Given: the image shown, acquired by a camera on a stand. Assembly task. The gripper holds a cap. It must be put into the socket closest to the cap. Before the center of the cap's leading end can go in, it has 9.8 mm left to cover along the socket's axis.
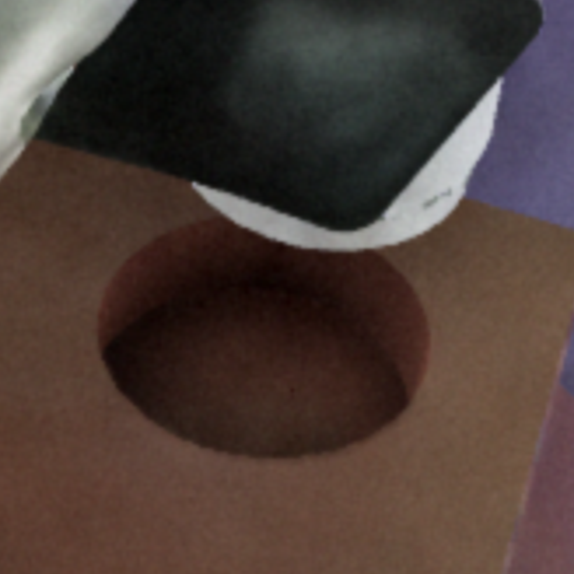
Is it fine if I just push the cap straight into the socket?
No. Move the cap 1.3 mm left and 9.2 mm towards the camera. Then push it straight in.
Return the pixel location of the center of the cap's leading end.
(327, 148)
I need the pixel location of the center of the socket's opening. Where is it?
(269, 329)
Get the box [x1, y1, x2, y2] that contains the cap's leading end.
[178, 55, 469, 252]
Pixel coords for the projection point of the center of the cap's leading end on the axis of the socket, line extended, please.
(289, 234)
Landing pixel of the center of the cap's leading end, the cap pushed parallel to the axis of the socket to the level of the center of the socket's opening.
(306, 242)
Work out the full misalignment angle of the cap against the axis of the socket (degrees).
1
